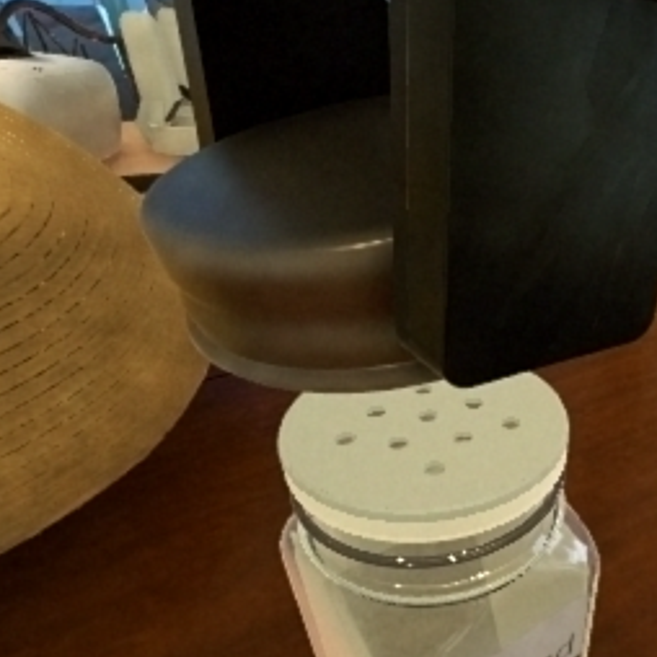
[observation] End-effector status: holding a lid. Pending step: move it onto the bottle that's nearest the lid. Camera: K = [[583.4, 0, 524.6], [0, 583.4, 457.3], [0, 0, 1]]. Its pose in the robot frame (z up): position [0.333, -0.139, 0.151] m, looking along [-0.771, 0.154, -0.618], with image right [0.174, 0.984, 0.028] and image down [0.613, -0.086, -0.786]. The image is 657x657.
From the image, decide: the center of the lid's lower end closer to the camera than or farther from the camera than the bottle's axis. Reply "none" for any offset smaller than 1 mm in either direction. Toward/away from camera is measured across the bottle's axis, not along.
closer
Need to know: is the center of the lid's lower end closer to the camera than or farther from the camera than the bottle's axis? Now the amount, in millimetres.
closer, 4.7 mm
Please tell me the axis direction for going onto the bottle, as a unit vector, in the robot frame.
[0.00, 0.00, -1.00]
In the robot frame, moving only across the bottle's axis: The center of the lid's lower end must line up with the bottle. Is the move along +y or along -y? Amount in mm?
+y, 1.0 mm
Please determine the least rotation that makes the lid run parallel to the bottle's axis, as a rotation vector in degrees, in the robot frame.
[-8, -5, 0]
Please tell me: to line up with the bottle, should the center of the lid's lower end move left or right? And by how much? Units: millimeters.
right, 1.0 mm
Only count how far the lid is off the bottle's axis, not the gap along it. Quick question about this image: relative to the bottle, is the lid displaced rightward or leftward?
It's displaced leftward.
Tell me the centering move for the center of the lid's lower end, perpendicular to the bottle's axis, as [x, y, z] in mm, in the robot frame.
[-4.8, 1.0, 0.0]
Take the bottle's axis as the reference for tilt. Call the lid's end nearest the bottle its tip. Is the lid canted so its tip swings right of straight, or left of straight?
Right
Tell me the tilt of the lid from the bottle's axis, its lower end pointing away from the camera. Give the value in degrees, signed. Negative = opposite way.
5
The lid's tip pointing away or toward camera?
away
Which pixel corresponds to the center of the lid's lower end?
[404, 267]
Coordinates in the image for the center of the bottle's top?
[427, 415]
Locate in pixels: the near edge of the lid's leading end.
[418, 390]
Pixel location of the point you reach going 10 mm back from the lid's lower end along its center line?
[379, 170]
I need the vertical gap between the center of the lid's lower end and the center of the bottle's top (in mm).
22.7 mm
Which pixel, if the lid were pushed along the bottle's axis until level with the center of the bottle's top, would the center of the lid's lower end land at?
[421, 436]
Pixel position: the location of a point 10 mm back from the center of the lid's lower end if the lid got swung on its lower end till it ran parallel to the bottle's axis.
[394, 166]
